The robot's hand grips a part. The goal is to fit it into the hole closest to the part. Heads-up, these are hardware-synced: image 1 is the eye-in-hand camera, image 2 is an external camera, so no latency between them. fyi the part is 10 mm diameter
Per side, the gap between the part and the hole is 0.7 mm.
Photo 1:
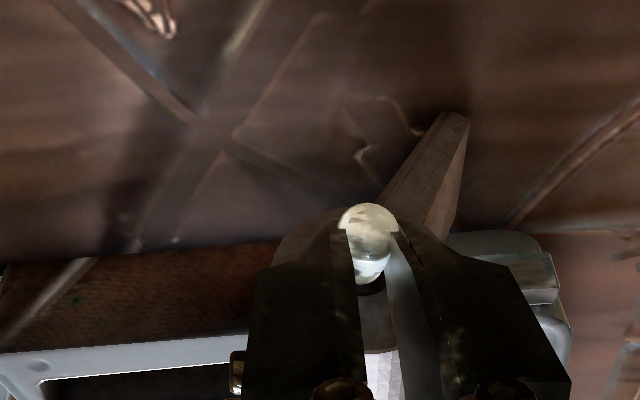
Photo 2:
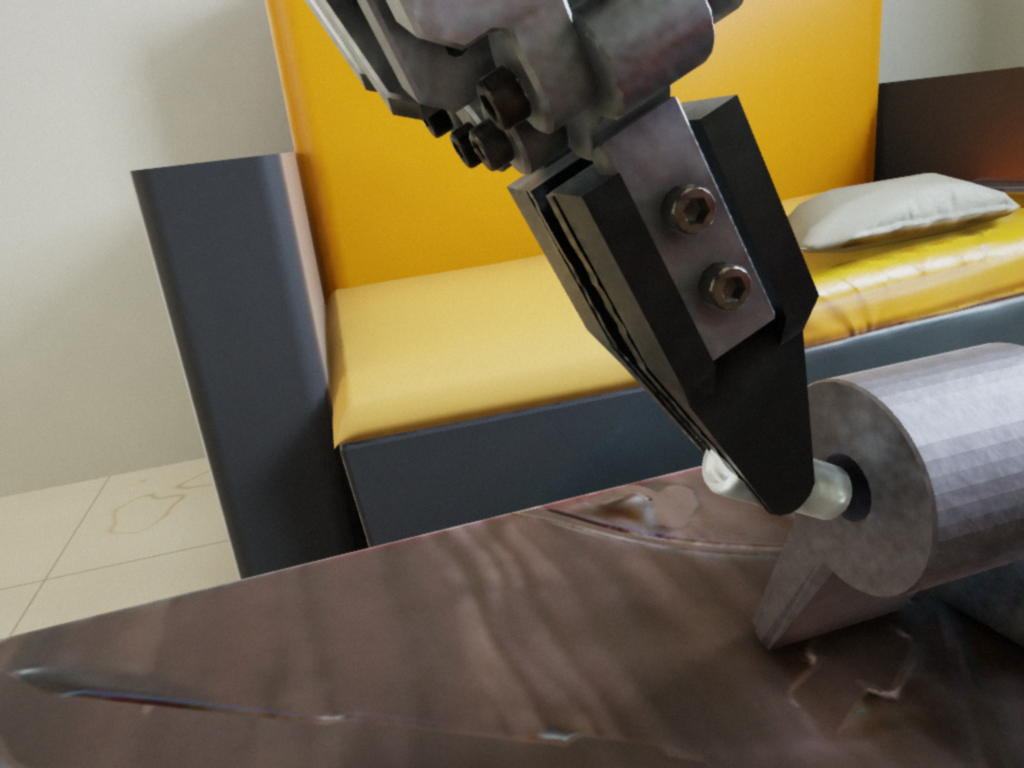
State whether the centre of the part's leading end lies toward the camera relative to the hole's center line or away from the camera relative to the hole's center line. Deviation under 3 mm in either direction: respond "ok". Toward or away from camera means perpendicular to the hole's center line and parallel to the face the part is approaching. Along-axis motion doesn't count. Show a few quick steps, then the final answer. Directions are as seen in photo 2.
Photo 2: leading end at (833, 493), hole at (845, 487)
Photo 1: leading end at (359, 262), hole at (362, 272)
Let g be the gap along the axis, d the offset away from photo 2's camera, and s the offset downward in photo 2
s ≈ 0.4 mm
In photo 2 it looks 2.1 mm out along the axis: 0.82 g + 0.57 d = 2.1
In photo 1 it looks -0.6 mm across the axis (right is positive): 0.78 d - 0.63 s = -0.6
Solving: g = 2.9 mm, d = -0.4 mm
Final answer: ok

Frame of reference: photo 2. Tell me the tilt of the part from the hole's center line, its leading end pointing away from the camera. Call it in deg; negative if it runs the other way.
16

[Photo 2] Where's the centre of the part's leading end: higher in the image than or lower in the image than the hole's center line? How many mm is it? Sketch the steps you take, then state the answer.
Leading end at (833, 493), hole at (845, 487)
Gap along the axis ≈ 2.9 mm
Pushed straight in, it lands at (848, 489)
Its miss has a component of 2.6 px down in the image
Scale that way ≈ 6.4 px/mm
Offset = 2.6 / 6.4 = 0.4 mm
Final answer: 0.4 mm lower
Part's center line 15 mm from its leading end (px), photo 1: (365, 242)
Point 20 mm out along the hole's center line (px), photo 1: (365, 197)
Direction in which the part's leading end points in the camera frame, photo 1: [-0.01, 0.29, 0.96]
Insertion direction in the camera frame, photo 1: [0.02, 0.71, 0.71]
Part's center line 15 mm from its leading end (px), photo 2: (759, 471)
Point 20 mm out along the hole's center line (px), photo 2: (736, 516)
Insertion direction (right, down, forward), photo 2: [0.96, -0.19, 0.23]
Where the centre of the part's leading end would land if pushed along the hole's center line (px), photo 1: (359, 271)
